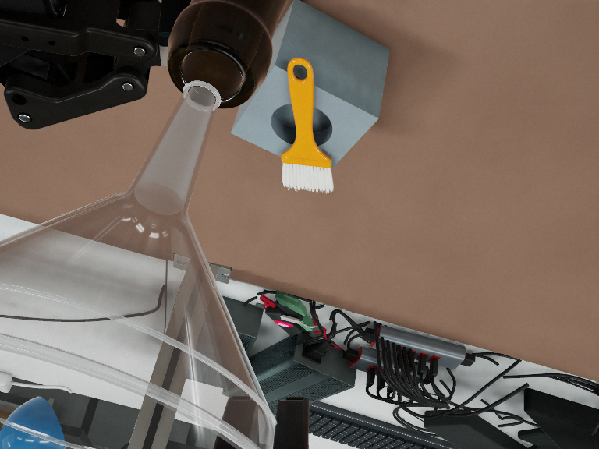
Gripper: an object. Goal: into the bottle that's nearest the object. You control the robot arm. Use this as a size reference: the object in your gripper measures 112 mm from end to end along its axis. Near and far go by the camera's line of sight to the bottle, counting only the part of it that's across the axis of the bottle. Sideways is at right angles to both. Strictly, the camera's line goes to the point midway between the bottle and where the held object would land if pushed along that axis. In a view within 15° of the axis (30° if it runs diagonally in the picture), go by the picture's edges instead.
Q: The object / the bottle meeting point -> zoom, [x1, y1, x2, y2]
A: [90, 30, 280, 220]
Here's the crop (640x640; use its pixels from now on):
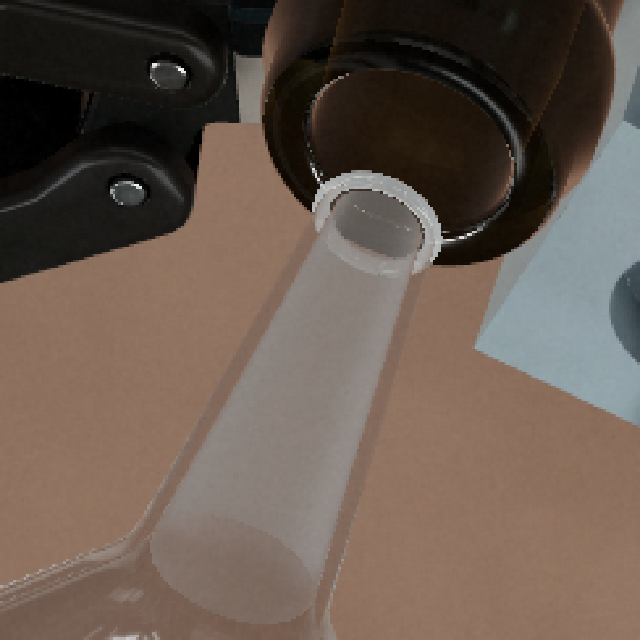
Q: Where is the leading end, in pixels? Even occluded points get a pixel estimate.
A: x=379, y=219
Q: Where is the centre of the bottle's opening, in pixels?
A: x=407, y=158
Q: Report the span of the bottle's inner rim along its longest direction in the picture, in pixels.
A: 220
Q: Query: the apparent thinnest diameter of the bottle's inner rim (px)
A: 151
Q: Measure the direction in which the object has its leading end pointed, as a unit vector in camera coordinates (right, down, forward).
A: [0.20, -0.79, 0.58]
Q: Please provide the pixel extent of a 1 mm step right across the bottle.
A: 10.9
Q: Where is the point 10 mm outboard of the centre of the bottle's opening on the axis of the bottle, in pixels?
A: x=379, y=233
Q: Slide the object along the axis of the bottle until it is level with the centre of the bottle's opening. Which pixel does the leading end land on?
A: x=395, y=178
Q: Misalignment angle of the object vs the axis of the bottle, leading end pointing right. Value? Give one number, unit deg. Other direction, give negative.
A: 2
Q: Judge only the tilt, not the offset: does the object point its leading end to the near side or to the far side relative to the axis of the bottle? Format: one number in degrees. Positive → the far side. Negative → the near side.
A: 1
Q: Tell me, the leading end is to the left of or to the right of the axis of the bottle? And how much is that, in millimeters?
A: 0.4 mm left
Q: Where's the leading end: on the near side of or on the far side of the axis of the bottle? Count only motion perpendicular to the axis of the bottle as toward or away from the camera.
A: far side
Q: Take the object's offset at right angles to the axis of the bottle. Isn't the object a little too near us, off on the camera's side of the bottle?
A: No
